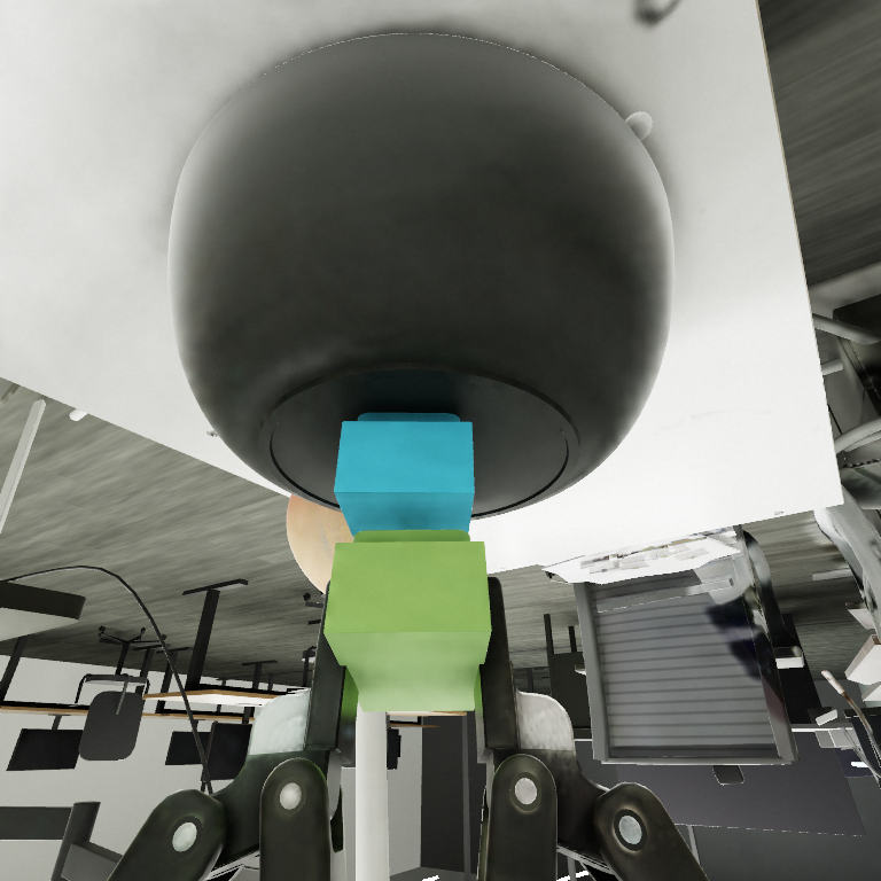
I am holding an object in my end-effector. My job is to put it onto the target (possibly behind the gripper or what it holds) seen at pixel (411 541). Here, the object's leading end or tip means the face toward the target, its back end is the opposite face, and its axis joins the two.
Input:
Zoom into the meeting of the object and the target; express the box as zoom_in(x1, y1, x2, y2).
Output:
zoom_in(230, 410, 570, 750)
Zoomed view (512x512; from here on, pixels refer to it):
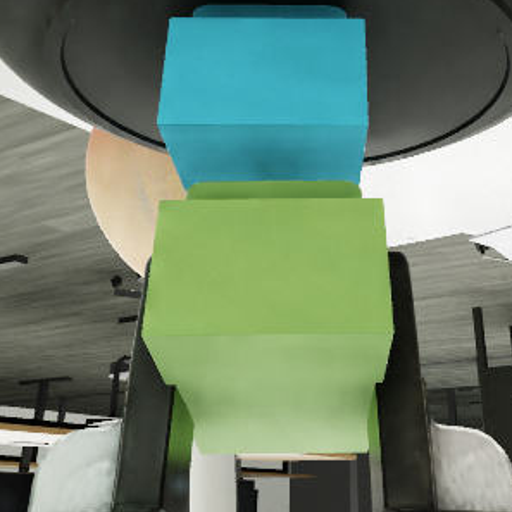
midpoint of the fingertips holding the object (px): (279, 270)
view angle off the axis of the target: 71°
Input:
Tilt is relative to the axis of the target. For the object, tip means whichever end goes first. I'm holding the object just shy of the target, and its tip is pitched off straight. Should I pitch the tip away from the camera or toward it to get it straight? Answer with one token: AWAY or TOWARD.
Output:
TOWARD
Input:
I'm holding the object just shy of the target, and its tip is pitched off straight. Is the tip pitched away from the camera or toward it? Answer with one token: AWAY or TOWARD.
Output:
AWAY
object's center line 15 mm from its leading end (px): (278, 348)
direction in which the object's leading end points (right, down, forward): [-0.01, -0.77, 0.64]
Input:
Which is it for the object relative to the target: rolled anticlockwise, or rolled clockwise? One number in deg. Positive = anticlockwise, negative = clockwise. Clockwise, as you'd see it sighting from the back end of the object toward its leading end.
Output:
0
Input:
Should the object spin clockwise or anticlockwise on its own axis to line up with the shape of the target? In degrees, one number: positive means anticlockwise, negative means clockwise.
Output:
0
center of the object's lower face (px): (280, 263)
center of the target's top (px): (273, 197)
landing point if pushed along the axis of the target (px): (282, 196)
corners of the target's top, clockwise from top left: (154, 124), (369, 124), (353, 247), (207, 246)
